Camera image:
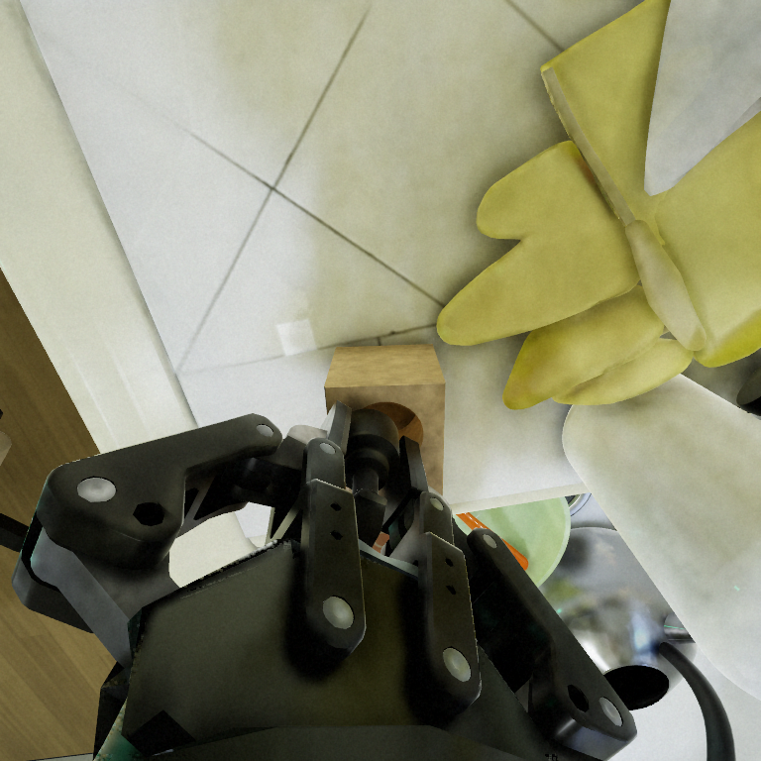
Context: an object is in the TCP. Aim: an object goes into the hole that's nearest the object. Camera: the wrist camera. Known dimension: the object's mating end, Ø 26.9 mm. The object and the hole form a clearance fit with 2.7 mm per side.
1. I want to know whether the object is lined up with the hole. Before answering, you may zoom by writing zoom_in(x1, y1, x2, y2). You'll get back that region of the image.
zoom_in(240, 360, 470, 590)
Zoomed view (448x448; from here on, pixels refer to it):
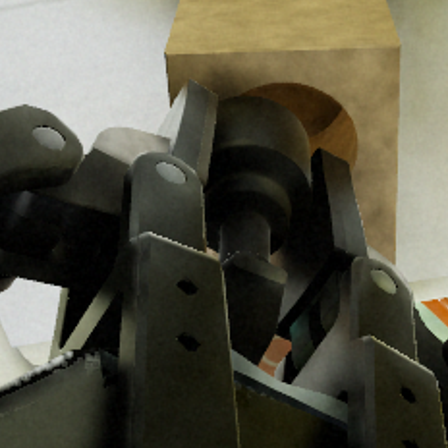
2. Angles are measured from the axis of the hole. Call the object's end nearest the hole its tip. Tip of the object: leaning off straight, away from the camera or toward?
Away
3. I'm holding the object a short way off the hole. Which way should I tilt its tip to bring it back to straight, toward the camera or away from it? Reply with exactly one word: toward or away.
toward
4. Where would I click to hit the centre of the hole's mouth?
(284, 147)
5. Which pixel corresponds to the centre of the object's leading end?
(247, 150)
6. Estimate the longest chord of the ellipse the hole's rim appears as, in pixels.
148 px
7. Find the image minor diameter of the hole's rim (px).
126 px
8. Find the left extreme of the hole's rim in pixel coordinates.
(210, 146)
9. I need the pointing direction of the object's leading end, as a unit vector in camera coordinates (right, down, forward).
[0.00, -0.35, 0.94]
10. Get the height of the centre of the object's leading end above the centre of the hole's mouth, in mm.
2.3 mm
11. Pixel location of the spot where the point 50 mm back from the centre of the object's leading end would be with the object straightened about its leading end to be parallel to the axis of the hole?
(237, 311)
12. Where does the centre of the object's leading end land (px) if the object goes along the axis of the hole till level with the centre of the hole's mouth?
(247, 145)
